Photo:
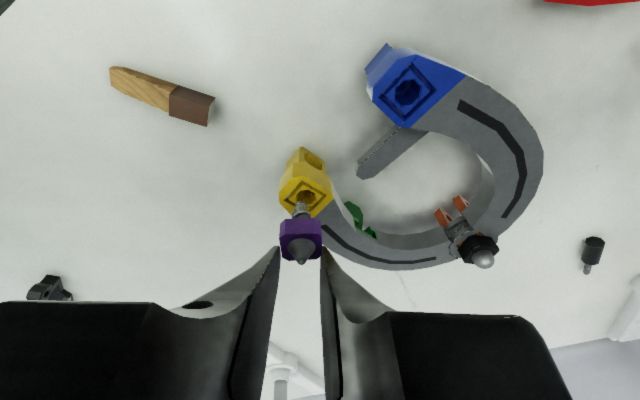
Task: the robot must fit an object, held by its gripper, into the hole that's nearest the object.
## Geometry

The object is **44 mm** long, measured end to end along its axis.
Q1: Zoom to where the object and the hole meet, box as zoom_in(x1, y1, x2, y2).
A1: zoom_in(230, 160, 330, 260)
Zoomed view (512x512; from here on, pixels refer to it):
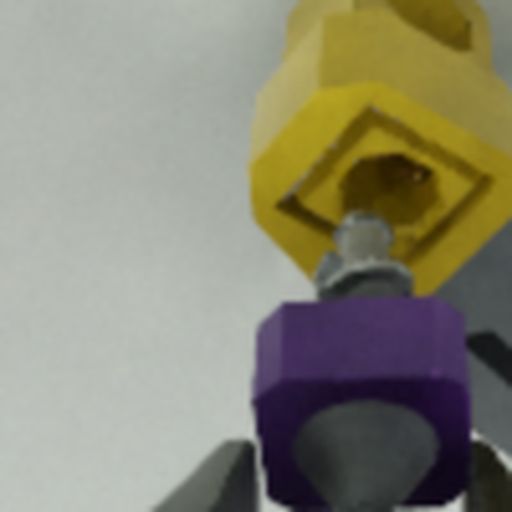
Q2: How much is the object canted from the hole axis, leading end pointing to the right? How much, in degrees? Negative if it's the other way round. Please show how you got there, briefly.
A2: Leading end at (364, 223)
30 mm back along its center line: (365, 417)
If it were straight, that would be at (359, 417)
The difference has a component of 6.4 px to the right
At about 9.86 px/mm, that's 6.4 / 9.86 = 0.6 mm
Its rear end leans asin(0.6 / 30) = 1° that way, so its leading end points to the left
Answer: -1
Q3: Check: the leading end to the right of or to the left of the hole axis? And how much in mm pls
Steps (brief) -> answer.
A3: Leading end at (364, 223), hole at (387, 195)
Gap along the axis ≈ 8.7 mm
Pushed straight in, it lands at (365, 176)
Its miss has a component of 23.0 px to the left
Scale that way ≈ 8.08 px/mm
Offset = 23.0 / 8.08 = 2.8 mm
Answer: Left, 2.8 mm
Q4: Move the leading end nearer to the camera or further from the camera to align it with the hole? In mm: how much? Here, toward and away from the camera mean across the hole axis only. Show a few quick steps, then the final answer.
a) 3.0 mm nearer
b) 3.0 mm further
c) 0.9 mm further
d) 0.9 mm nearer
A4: Leading end at (364, 223), hole at (387, 195)
Gap along the axis ≈ 8.7 mm
Pushed straight in, it lands at (365, 176)
Its miss has a component of 18.7 px nearer to the camera
Scale that way ≈ 6.21 px/mm
Offset = 18.7 / 6.21 = 3.0 mm
Answer: b
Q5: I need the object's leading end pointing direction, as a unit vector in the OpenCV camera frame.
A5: [-0.06, -0.65, 0.76]
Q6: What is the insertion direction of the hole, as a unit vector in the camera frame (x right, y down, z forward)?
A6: [-0.04, -0.65, 0.76]
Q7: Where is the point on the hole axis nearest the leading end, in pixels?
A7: (387, 242)
